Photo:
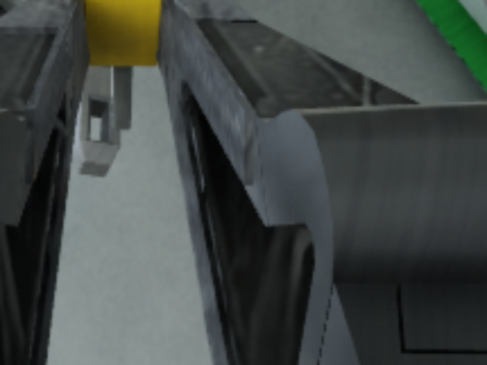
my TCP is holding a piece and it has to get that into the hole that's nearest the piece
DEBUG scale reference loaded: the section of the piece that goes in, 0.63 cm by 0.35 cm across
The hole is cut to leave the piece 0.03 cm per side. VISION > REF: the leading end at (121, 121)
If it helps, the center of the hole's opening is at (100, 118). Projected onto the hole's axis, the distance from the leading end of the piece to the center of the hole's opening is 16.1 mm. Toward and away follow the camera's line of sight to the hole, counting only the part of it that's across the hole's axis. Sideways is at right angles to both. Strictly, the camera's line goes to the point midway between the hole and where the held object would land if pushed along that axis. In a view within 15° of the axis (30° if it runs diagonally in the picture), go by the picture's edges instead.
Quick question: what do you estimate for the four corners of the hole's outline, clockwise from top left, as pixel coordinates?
(91, 96), (111, 99), (110, 141), (89, 138)

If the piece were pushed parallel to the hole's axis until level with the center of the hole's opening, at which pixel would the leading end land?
(100, 159)

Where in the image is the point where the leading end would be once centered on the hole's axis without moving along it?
(121, 79)

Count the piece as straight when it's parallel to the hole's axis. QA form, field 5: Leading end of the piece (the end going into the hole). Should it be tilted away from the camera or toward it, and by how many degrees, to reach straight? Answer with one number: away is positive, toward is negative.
-7°

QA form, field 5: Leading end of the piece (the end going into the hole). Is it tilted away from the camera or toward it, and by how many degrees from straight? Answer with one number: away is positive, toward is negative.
7°

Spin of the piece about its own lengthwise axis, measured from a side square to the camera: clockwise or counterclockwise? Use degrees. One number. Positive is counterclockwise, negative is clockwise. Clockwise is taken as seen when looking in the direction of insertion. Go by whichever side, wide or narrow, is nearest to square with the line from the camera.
0

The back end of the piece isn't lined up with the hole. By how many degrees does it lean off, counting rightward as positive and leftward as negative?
-14°

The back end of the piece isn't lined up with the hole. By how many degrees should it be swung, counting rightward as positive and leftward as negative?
+14°

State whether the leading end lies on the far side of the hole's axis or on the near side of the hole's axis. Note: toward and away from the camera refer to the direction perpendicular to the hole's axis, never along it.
Near side

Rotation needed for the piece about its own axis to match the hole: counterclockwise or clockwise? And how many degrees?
0°

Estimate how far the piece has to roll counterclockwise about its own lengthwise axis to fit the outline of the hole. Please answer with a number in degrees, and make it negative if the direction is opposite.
0

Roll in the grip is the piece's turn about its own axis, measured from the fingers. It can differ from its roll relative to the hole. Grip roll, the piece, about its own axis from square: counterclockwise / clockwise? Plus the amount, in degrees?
Clockwise, 1°
